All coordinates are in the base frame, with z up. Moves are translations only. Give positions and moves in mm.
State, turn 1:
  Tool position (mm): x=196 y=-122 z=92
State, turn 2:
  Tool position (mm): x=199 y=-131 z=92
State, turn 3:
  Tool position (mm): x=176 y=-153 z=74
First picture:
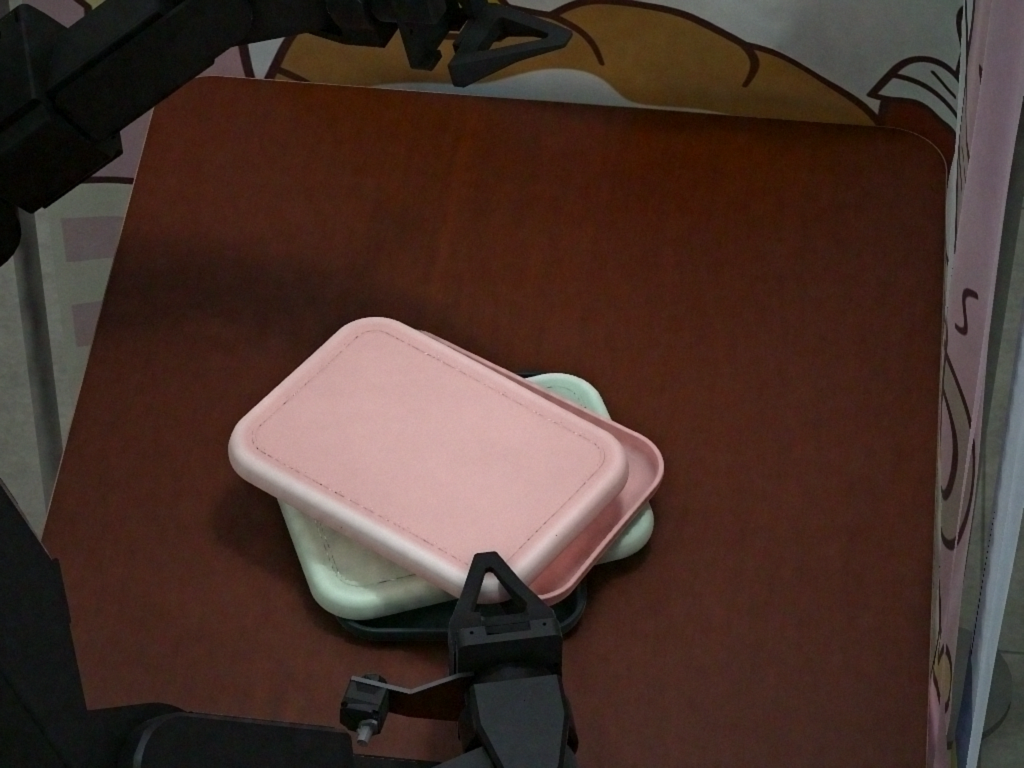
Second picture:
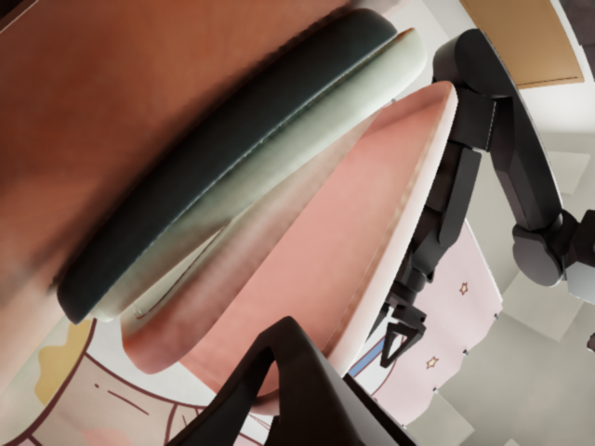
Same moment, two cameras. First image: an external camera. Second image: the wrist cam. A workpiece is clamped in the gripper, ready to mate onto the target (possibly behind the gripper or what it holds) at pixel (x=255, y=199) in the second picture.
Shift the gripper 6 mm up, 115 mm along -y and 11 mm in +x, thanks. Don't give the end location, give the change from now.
x=11 y=-115 z=6

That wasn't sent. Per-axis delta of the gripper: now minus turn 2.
x=-23 y=-22 z=-18
